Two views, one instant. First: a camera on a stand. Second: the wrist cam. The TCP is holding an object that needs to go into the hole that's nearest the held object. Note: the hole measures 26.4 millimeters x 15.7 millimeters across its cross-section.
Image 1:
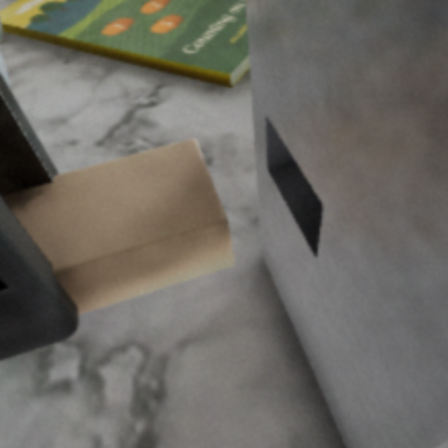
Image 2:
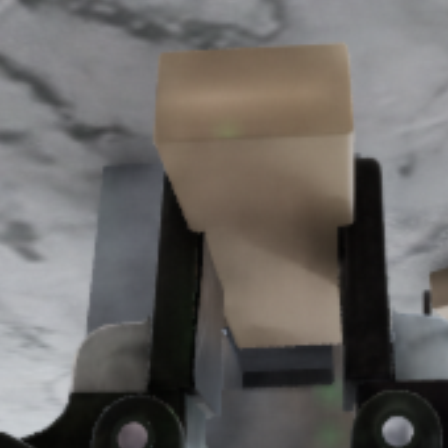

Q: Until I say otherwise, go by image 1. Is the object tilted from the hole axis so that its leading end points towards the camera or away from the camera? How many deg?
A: 0°
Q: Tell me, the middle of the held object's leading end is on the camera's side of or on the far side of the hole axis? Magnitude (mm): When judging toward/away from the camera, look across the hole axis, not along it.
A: 6.4 mm to the far side
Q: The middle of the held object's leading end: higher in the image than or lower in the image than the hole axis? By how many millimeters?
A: 1.4 mm higher
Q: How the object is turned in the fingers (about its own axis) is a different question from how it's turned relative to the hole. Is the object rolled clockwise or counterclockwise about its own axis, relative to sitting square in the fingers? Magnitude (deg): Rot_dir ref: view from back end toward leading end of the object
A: 2° counterclockwise
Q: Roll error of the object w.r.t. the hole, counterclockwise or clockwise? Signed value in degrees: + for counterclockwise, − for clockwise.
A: 1
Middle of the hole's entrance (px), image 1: (290, 184)
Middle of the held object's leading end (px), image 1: (215, 198)
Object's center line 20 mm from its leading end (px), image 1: (119, 226)
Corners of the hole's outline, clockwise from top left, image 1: (265, 113), (323, 205), (316, 259), (267, 169)
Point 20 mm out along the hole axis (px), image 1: (191, 213)
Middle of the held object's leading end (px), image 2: (294, 315)
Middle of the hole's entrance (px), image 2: (277, 355)
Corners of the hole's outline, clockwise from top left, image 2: (222, 326), (331, 321), (334, 384), (220, 389)
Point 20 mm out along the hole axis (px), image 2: (267, 323)
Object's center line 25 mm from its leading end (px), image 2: (285, 265)
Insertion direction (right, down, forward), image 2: [0.03, 0.40, 0.91]
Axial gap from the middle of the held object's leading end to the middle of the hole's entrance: 14.3 mm
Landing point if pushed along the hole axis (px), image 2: (299, 338)
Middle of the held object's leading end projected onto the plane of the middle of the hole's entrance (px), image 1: (280, 179)
